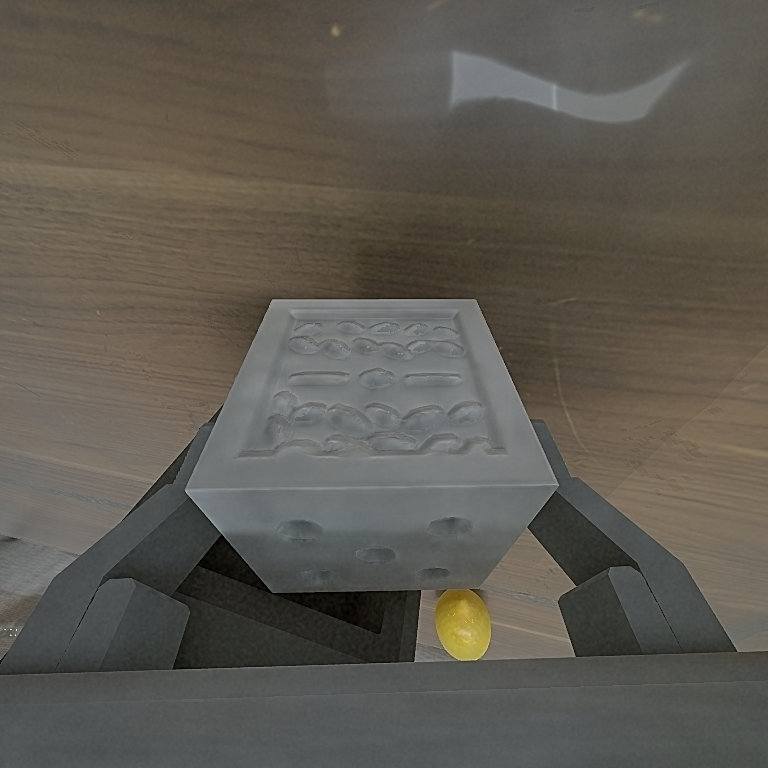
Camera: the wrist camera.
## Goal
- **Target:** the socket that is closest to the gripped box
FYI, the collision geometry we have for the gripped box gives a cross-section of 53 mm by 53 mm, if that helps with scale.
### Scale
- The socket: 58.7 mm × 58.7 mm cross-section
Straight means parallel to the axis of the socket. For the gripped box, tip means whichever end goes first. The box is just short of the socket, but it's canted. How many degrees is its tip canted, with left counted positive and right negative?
-23°
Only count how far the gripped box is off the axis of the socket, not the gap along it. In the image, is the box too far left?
No
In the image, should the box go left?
Yes
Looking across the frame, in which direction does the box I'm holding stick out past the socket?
To the right.
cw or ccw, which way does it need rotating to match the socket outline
cw
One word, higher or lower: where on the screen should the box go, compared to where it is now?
higher
